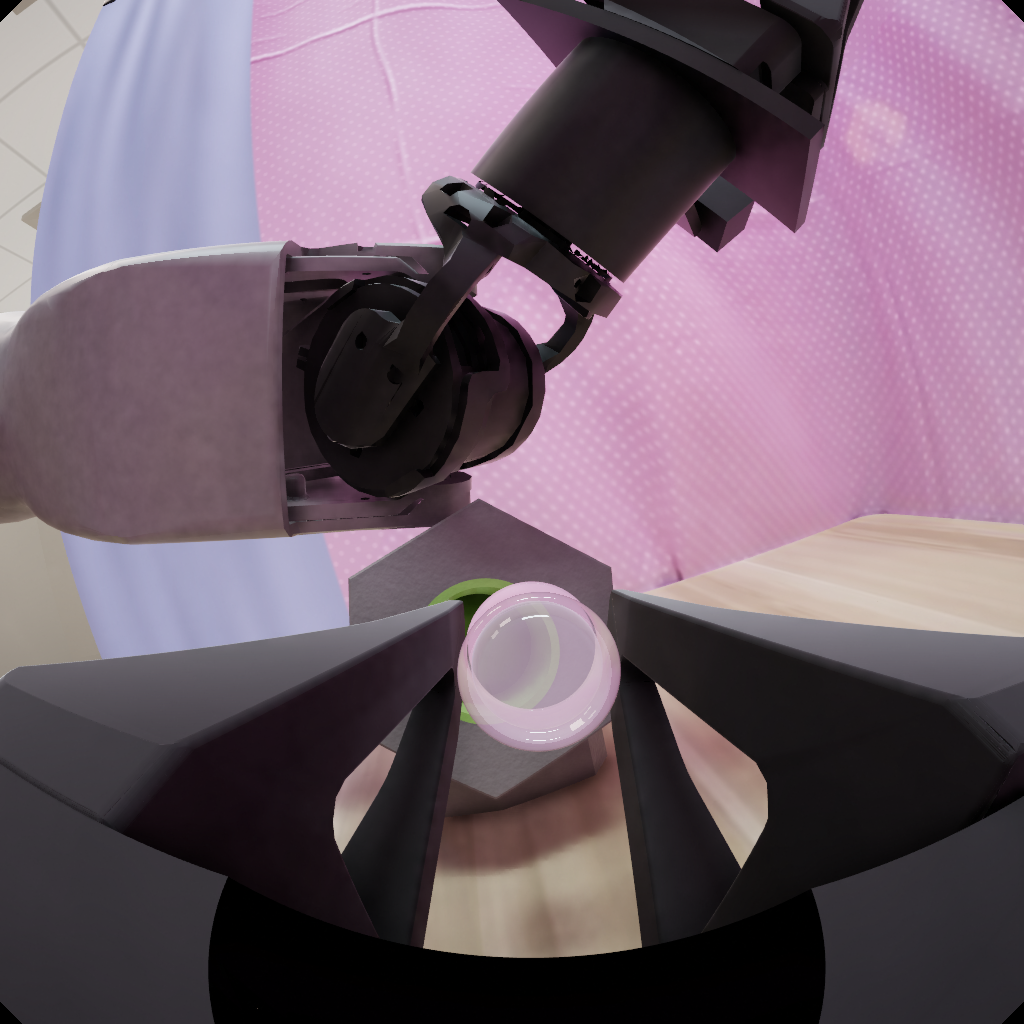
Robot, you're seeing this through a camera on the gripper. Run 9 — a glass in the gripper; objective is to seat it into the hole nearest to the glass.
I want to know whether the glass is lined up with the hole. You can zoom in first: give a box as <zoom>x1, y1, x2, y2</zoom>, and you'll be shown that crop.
<zoom>330, 470, 670, 810</zoom>
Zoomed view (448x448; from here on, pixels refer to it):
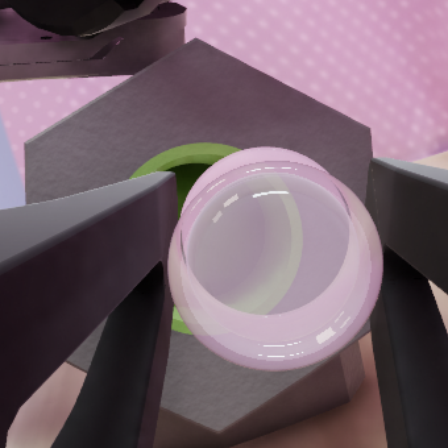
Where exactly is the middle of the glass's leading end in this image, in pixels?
(265, 233)
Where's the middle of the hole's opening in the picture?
(206, 240)
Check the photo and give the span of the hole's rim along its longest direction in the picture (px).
173 px
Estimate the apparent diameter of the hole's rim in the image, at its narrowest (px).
169 px
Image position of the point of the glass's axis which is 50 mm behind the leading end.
(272, 265)
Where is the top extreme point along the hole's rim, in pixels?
(206, 154)
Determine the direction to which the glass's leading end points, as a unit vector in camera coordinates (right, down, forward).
[0.02, 0.20, 0.98]
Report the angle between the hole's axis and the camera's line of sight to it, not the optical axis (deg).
5°
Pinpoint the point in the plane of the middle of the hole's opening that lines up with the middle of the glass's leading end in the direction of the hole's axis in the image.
(262, 232)
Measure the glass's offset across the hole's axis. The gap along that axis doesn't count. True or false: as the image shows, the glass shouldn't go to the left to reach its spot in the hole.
False
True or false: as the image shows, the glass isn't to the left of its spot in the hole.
True
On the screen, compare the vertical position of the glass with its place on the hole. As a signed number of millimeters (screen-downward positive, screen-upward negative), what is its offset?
-1 mm
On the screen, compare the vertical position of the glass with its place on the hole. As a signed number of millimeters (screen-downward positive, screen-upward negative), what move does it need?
+1 mm
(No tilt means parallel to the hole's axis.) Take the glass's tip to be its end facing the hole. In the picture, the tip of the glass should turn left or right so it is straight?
left
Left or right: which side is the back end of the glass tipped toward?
Left
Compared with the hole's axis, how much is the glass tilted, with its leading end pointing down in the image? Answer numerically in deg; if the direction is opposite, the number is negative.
-1
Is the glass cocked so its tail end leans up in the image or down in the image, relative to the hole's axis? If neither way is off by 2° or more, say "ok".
ok
